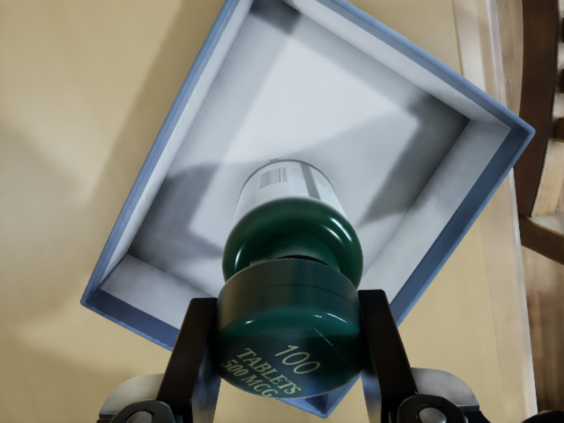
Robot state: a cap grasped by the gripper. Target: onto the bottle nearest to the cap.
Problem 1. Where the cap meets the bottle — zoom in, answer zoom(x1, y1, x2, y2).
zoom(170, 180, 400, 410)
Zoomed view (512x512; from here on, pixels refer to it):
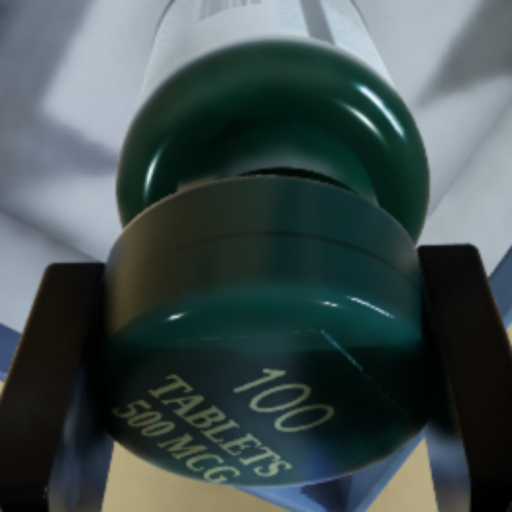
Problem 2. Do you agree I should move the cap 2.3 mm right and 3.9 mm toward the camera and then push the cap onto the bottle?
No. That move goes the wrong way. Swing the cap's rear end 23° toward the camera, pivoting on its leading end. Shift the cap 2.3 mm right and 3.9 mm away from the camera. Then push it straight on.
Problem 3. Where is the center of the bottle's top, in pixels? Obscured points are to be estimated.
(280, 273)
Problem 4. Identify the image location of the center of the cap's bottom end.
(262, 280)
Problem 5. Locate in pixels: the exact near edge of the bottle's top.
(272, 166)
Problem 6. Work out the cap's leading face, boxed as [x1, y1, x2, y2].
[104, 171, 419, 370]
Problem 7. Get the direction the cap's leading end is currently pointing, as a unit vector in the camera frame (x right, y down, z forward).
[-0.01, -0.64, 0.76]
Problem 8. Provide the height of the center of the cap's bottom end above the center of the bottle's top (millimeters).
8.8 mm
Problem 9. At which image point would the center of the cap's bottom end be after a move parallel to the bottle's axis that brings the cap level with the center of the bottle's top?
(260, 248)
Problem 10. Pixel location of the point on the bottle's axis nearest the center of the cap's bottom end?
(283, 307)
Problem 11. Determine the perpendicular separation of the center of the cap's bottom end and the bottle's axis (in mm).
4.6 mm
